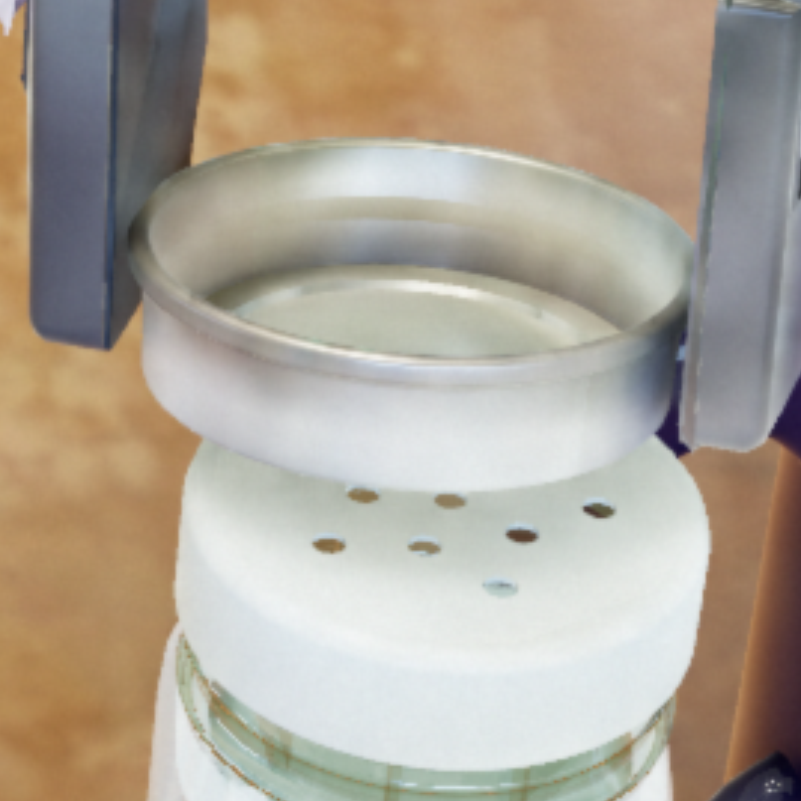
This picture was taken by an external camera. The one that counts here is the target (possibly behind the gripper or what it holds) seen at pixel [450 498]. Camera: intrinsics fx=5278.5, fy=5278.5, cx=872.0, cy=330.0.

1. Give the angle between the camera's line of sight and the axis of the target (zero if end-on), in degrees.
54°
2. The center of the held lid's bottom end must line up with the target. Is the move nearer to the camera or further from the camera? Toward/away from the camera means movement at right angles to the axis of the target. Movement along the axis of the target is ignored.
nearer
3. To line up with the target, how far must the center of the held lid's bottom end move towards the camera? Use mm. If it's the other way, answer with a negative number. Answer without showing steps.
6
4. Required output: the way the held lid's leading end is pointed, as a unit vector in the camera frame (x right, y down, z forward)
[-0.11, 0.91, 0.39]
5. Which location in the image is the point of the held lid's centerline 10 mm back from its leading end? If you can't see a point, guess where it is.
x=417, y=260
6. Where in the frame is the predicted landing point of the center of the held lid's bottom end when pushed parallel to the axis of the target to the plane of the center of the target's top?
x=399, y=446
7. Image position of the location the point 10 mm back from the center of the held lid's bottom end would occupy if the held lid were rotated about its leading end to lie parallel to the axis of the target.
x=420, y=271
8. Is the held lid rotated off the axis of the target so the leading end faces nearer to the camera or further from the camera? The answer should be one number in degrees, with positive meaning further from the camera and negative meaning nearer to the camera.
-10
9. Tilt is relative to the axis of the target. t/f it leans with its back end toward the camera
false
